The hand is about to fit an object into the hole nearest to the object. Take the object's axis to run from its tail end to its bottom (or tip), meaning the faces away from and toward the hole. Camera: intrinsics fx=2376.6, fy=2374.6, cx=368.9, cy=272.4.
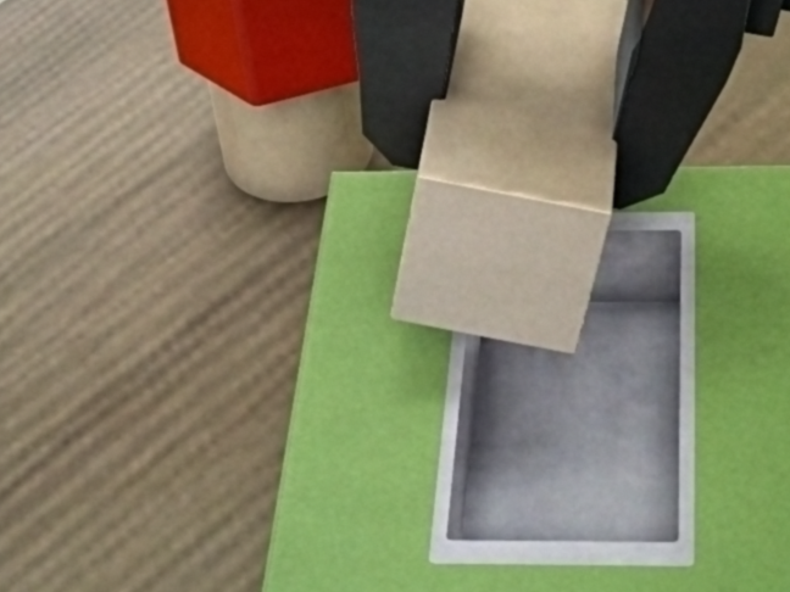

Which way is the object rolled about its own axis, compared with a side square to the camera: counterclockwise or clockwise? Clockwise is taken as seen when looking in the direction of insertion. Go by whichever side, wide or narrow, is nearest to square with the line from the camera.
counterclockwise
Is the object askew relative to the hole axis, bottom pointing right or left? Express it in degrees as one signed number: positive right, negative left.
-14
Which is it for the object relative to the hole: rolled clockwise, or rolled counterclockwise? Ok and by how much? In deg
2° clockwise
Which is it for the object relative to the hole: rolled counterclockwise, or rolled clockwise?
clockwise
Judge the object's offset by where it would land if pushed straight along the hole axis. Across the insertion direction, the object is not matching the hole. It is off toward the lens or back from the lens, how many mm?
Back from the lens, 27.7 mm.
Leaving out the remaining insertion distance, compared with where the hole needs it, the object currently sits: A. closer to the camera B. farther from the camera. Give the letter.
B
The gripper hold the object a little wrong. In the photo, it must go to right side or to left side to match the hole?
Right side
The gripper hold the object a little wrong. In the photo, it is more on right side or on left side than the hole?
Left side
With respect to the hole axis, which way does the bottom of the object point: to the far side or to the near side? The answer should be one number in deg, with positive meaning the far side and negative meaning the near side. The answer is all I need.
-5
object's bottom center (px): (498, 220)
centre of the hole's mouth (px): (570, 376)
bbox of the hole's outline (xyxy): [446, 229, 681, 542]
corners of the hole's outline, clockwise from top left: (476, 231), (681, 229), (678, 542), (446, 540)
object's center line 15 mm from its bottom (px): (514, 148)
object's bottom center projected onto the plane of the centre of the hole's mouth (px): (502, 263)
